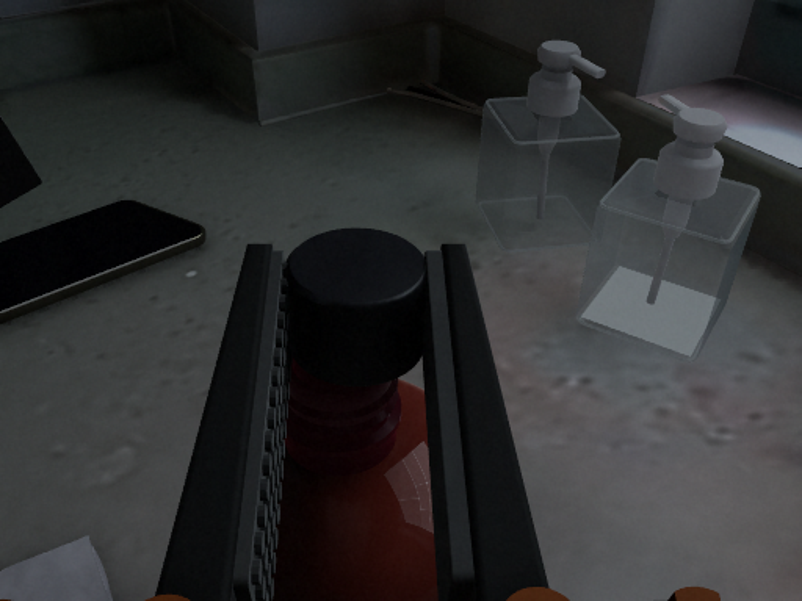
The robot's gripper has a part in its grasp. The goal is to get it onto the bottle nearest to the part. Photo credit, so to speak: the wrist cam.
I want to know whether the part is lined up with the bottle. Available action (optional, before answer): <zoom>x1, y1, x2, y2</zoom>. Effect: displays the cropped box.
<zoom>200, 200, 480, 480</zoom>
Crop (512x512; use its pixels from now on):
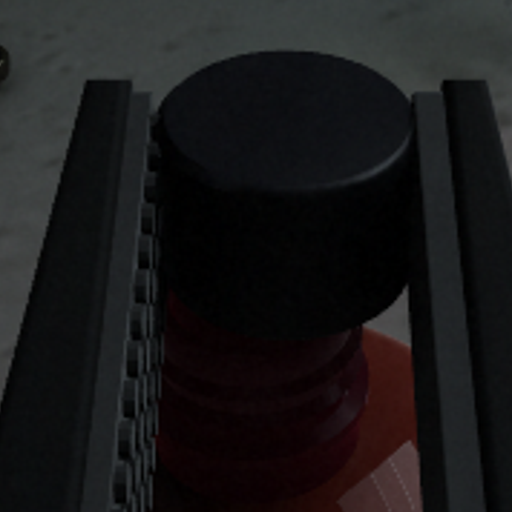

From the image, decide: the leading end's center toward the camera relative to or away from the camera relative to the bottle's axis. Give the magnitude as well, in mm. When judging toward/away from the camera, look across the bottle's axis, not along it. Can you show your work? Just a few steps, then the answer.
Leading end at [288, 260], bottle at [251, 289]
Gap along the axis ≈ 5.7 mm
Pushed straight on, it lands at [289, 300]
Its miss has a component of 12.3 px toward the camera
Scale that way ≈ 6.03 px/mm
Offset = 12.3 / 6.03 = 2.0 mm
=> Toward, 2.0 mm

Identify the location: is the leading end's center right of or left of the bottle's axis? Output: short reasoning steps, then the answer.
Leading end at [288, 260], bottle at [251, 289]
Gap along the axis ≈ 5.7 mm
Pushed straight on, it lands at [289, 300]
Its miss has a component of 37.4 px right
Scale that way ≈ 9.27 px/mm
Offset = 37.4 / 9.27 = 4.0 mm
=> Right

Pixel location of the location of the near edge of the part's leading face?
[292, 343]

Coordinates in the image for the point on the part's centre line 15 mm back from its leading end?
[288, 143]

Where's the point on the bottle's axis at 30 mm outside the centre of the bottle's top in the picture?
[242, 53]

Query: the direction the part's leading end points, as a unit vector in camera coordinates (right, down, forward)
[-0.03, 0.81, 0.59]

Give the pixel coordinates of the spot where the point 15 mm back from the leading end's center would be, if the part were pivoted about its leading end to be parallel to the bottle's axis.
[286, 143]
